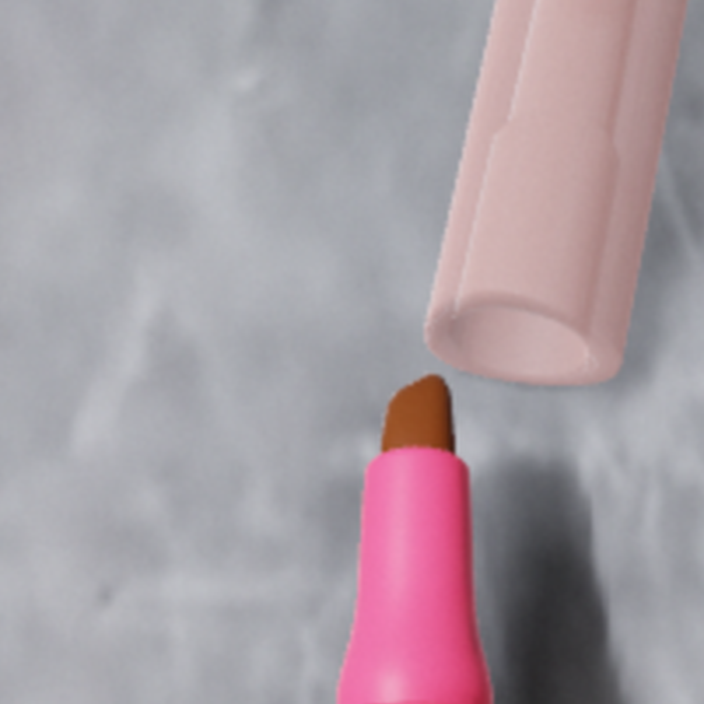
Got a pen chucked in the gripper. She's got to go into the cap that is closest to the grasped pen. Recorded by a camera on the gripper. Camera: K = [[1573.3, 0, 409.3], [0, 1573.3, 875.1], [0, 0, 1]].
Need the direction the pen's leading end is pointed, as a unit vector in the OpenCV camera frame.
[0.01, -0.98, 0.18]

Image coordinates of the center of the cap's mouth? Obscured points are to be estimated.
[517, 344]

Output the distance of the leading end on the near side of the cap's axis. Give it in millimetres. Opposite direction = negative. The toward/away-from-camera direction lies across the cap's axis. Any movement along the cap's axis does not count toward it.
9

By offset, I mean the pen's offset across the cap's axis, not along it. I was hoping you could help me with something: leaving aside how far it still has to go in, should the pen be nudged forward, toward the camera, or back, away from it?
back

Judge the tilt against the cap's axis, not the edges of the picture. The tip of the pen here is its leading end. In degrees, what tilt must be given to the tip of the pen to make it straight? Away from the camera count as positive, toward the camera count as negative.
-5°

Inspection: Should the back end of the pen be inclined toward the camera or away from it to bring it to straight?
The back end should be inclined 5° away from the camera.

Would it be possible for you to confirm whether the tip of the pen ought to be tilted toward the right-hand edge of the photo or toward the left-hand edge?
It ought to be tilted toward the right-hand edge.

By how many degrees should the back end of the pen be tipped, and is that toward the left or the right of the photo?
10°, toward the left.

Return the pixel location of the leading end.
[425, 373]

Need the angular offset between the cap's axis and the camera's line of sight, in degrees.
66°

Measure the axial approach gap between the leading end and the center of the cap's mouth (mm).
8 mm

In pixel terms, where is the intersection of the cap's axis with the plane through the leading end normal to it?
[499, 438]

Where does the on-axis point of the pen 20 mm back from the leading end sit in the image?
[421, 644]

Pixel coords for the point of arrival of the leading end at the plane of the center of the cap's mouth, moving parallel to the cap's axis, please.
[446, 272]

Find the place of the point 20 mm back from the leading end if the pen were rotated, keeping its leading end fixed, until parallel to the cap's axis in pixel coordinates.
[369, 645]

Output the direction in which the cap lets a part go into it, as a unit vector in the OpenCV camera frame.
[0.20, -0.98, 0.09]

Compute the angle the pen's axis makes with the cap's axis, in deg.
12°

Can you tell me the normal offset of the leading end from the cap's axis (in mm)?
11 mm
